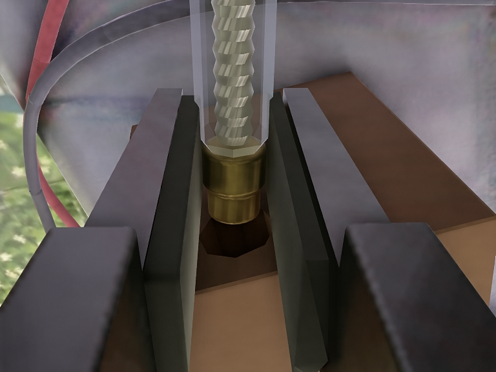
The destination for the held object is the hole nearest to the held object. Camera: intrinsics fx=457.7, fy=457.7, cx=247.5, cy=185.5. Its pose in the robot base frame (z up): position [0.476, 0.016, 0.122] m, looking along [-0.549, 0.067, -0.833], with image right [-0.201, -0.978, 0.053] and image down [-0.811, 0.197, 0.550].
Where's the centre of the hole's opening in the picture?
(236, 230)
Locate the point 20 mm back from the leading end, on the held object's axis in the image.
(233, 106)
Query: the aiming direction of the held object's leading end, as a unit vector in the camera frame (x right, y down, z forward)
[-0.01, 0.86, 0.50]
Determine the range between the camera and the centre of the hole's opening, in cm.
8.0 cm
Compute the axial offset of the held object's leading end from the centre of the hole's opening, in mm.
1.2
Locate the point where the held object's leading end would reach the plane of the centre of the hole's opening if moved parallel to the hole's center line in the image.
(235, 218)
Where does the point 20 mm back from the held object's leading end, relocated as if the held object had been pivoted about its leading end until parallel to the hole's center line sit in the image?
(205, 112)
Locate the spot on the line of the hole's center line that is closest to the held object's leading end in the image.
(234, 225)
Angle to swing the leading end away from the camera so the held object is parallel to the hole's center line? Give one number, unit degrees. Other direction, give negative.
1
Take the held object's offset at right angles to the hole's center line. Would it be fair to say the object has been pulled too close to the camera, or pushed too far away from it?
pushed
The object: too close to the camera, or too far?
Too far
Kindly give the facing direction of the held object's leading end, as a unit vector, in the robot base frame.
[-0.98, 0.21, 0.05]
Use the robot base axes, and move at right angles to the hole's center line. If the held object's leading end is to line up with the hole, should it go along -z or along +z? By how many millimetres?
3.4 mm +z
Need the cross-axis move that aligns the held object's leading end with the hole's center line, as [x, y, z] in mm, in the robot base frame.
[0.0, 0.0, 3.4]
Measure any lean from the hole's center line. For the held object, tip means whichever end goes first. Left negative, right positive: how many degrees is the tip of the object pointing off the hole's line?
-13°
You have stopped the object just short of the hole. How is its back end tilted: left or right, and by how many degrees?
Right, 13°
